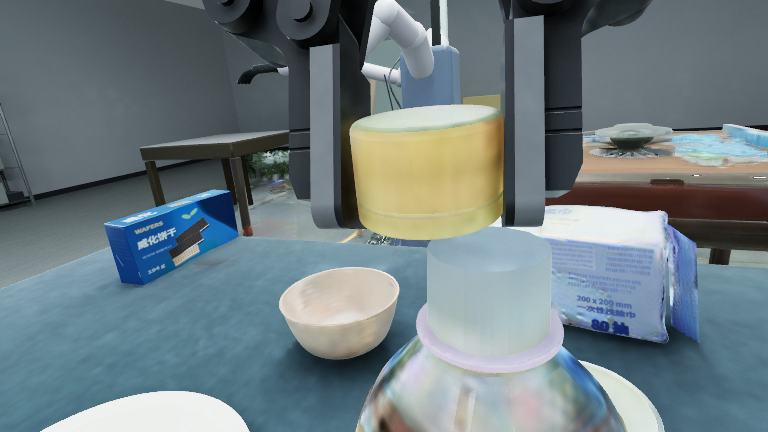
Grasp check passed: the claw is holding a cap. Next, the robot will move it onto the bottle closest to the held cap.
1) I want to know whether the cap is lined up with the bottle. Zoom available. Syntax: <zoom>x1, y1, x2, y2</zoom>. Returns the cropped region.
<zoom>210, 50, 580, 420</zoom>
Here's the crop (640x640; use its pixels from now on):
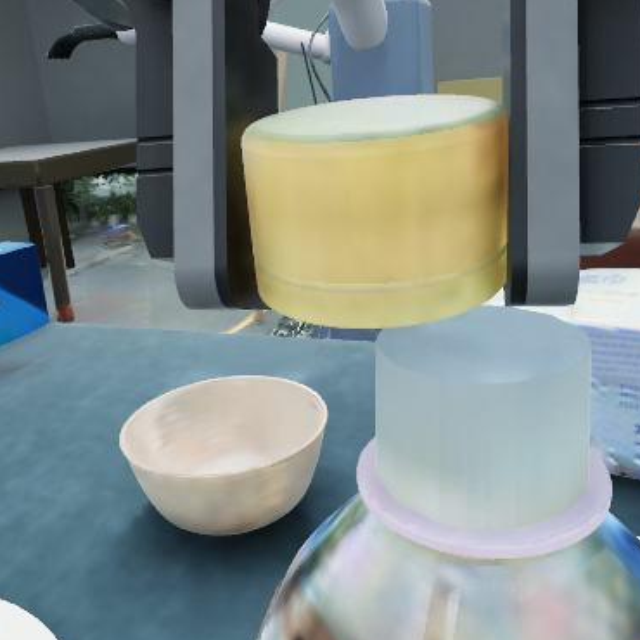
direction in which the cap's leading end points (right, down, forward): [0.10, 0.92, 0.37]
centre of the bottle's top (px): [479, 338]
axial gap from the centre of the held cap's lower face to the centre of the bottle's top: 0.89 cm
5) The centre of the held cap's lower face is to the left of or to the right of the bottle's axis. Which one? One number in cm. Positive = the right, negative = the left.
-1.26
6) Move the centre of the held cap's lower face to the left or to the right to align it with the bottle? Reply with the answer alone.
right
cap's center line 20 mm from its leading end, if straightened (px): [371, 119]
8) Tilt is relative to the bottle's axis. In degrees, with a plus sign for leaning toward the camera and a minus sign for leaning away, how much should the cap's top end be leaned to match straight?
-5°
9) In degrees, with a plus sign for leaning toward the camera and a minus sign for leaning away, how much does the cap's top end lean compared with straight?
+5°
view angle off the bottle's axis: 68°
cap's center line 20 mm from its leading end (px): [369, 121]
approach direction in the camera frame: [0.08, 0.95, 0.29]
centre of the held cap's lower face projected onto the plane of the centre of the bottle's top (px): [383, 339]
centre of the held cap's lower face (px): [379, 276]
